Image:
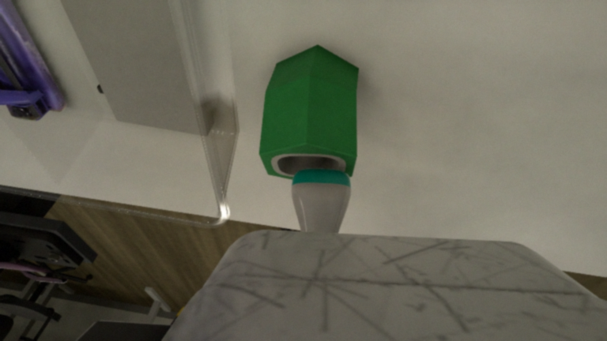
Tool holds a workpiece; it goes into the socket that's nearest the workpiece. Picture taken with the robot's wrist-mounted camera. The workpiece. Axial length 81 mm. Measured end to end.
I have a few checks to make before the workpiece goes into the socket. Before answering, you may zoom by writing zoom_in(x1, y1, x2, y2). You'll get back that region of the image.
zoom_in(250, 120, 390, 260)
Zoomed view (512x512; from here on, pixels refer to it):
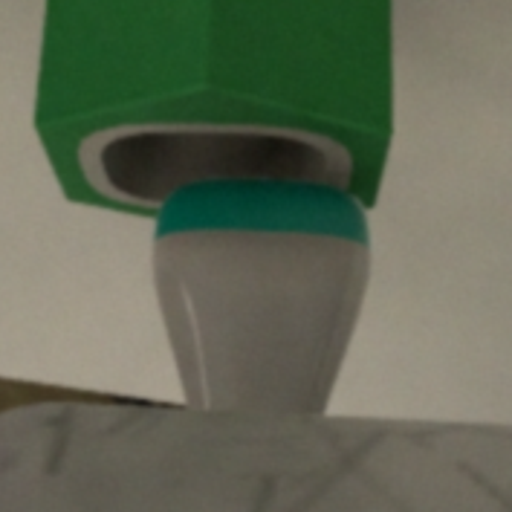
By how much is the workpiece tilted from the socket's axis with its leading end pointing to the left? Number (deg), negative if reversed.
-0.6
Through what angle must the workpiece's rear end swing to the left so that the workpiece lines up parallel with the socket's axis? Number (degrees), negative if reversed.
-0.6
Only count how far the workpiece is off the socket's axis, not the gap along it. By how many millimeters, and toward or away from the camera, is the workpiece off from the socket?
1.6 mm away from the camera.
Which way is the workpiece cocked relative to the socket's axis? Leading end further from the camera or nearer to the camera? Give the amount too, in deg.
0.7° further
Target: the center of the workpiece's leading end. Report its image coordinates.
x=264, y=196
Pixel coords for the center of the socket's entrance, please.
x=215, y=171
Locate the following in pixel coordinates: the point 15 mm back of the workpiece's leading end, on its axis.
x=259, y=309
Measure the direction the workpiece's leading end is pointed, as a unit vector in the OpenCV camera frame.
[0.06, -0.93, 0.37]
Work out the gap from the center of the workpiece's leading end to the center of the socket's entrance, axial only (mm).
2.5
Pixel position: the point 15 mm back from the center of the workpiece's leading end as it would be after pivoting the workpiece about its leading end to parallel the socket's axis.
x=260, y=310
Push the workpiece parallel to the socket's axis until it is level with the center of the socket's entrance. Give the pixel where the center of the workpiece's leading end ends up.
x=264, y=178
